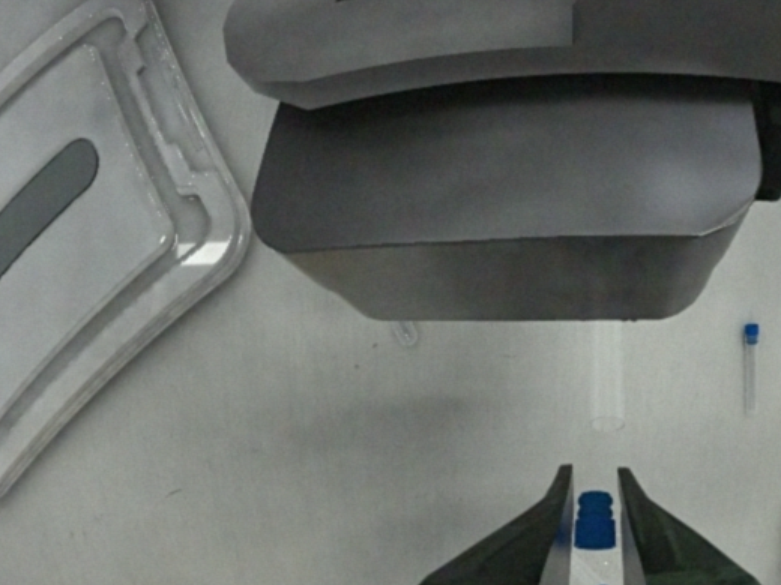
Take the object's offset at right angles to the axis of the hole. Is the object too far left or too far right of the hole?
left
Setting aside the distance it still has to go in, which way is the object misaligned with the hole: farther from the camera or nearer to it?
Nearer
